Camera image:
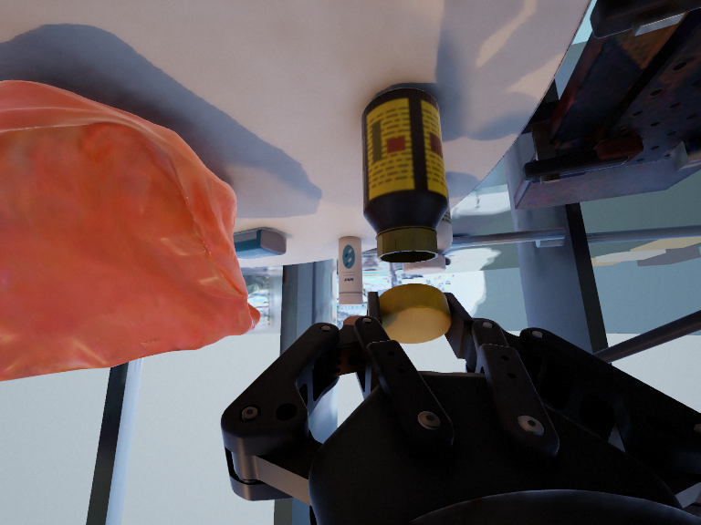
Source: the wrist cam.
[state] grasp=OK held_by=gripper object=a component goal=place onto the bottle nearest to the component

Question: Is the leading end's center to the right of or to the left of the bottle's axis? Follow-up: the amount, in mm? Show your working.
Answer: Leading end at [410, 303], bottle at [407, 257]
Gap along the axis ≈ 27.3 mm
Pushed straight on, it lands at [407, 259]
Its miss has a component of 0.1 px to the right
Scale that way ≈ 1.67 px/mm
Offset = 0.1 / 1.67 = 0.1 mm
Answer: Right, 0.1 mm
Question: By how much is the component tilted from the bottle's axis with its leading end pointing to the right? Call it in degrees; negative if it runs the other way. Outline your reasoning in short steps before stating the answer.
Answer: Leading end at [410, 303]
10 mm back along its center line: [412, 318]
If it were straight, that would be at [411, 320]
The difference has a component of 1.1 px to the right
At about 1.76 px/mm, that's 1.1 / 1.76 = 0.6 mm
Its tail end leans asin(0.6 / 10) = 3° that way, so its leading end points to the left
Answer: -3
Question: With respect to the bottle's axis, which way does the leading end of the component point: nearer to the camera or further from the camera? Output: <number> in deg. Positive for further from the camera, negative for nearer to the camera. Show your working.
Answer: If it were straight, the component would be seen about 88° from end-on
It's seen about 56° from end-on
Its tail end leans 88 - 56 = 32° nearer to the camera, so its leading end points further from the camera
Answer: 32
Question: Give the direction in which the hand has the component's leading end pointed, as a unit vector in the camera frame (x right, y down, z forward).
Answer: [0.04, -0.73, 0.68]
